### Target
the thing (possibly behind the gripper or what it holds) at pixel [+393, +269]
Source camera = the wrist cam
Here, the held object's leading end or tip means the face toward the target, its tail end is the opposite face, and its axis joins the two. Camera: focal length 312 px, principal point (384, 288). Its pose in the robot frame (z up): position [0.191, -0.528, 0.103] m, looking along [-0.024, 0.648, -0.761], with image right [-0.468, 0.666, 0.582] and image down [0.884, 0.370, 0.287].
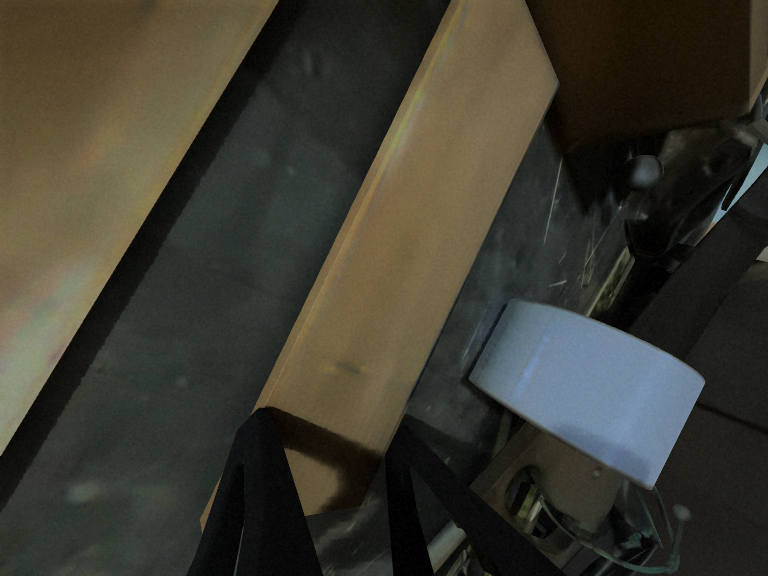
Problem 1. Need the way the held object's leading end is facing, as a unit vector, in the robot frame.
[0.02, 0.01, -1.00]
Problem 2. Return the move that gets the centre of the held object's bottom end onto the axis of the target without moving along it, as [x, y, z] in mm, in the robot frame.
[3.8, 0.8, 0.0]
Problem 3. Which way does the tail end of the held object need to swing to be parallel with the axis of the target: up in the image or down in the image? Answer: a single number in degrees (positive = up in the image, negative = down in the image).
-1
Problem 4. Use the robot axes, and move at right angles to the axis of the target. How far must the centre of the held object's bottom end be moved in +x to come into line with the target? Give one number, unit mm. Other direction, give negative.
3.8
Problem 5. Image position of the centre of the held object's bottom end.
(406, 264)
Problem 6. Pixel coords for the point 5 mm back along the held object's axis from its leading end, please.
(414, 267)
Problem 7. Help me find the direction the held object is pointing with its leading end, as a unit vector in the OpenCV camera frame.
[-0.58, -0.27, 0.77]
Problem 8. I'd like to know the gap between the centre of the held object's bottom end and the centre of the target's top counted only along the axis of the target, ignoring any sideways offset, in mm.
6.9 mm
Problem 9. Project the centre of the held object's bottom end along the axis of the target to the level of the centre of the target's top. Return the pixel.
(396, 261)
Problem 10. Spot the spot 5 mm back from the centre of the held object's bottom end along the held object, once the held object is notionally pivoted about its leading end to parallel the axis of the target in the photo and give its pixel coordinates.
(414, 267)
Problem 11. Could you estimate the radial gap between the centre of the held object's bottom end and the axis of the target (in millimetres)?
3.9 mm
